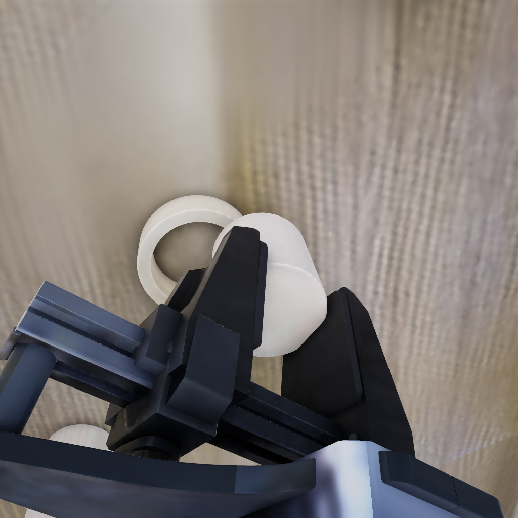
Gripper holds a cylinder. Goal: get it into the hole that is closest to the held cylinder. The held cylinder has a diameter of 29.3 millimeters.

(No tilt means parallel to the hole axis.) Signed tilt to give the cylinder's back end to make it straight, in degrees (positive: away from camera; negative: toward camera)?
-2°
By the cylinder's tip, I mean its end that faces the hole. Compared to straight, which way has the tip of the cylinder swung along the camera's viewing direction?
Toward the camera
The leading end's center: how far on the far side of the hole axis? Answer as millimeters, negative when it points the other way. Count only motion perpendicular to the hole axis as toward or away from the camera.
-6.7
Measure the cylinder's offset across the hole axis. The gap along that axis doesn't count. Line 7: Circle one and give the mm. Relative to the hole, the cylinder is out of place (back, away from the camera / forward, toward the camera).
Forward, toward the camera, 6.7 mm
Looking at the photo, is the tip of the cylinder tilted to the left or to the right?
To the right.
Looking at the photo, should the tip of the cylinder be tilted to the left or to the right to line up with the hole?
To the left.
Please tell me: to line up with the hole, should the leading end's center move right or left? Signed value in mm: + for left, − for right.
19.9
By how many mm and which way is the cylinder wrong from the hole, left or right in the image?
19.9 mm right
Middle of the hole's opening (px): (199, 266)
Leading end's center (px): (259, 255)
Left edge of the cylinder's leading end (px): (213, 264)
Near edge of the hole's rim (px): (187, 223)
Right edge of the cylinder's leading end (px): (305, 246)
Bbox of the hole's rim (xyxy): [150, 222, 246, 307]
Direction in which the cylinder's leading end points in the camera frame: [-0.10, -0.48, 0.87]
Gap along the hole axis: 15.1 mm
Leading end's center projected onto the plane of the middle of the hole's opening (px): (252, 236)
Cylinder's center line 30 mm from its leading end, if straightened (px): (279, 307)
